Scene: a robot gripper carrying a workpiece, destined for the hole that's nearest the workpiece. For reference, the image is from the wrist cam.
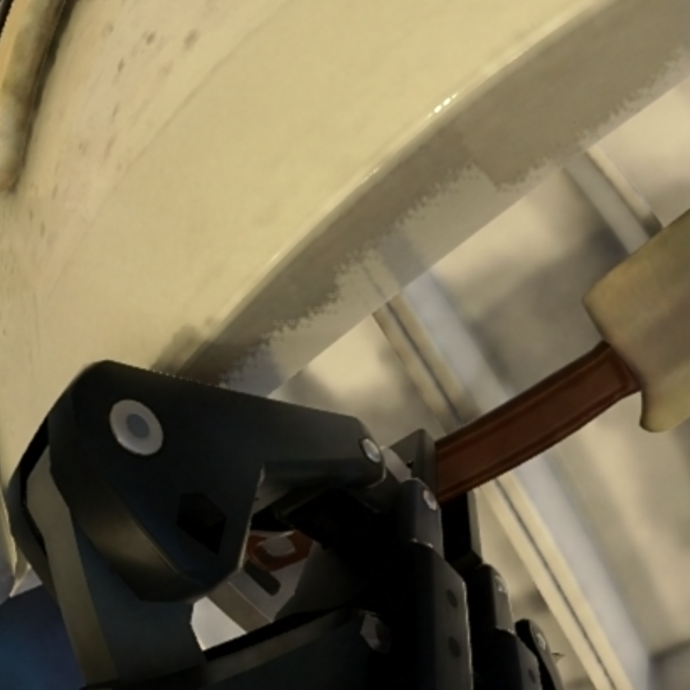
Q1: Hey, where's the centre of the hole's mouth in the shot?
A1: [262, 576]
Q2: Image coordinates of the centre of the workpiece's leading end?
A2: [253, 555]
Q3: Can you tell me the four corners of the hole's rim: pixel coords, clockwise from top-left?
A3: [251, 554], [282, 584], [273, 599], [241, 568]
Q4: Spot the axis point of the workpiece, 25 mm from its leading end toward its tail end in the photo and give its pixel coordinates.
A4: [287, 542]
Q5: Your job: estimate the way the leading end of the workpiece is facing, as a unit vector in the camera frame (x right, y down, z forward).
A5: [-0.72, 0.54, 0.43]
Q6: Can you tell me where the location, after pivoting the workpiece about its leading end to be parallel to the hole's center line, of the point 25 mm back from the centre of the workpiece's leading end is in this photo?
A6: [287, 542]
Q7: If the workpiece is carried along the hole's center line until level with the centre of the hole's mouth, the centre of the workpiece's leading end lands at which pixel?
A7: [244, 559]
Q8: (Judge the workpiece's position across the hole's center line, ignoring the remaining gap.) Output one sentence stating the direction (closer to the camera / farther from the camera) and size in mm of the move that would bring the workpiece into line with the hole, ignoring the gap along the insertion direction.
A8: Move it 5.5 mm farther from the camera.
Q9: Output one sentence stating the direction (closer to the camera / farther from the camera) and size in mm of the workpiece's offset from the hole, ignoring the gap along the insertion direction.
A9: The workpiece is 5.5 mm closer to the camera.
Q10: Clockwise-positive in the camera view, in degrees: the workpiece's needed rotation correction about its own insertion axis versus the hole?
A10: -8°
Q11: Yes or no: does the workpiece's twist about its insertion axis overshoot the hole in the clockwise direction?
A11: Yes
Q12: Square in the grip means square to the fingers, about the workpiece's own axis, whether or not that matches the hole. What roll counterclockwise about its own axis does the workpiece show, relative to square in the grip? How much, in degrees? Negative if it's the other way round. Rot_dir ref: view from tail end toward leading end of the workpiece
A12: -8
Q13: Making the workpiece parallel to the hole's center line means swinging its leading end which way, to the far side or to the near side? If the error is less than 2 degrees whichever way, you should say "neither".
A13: neither
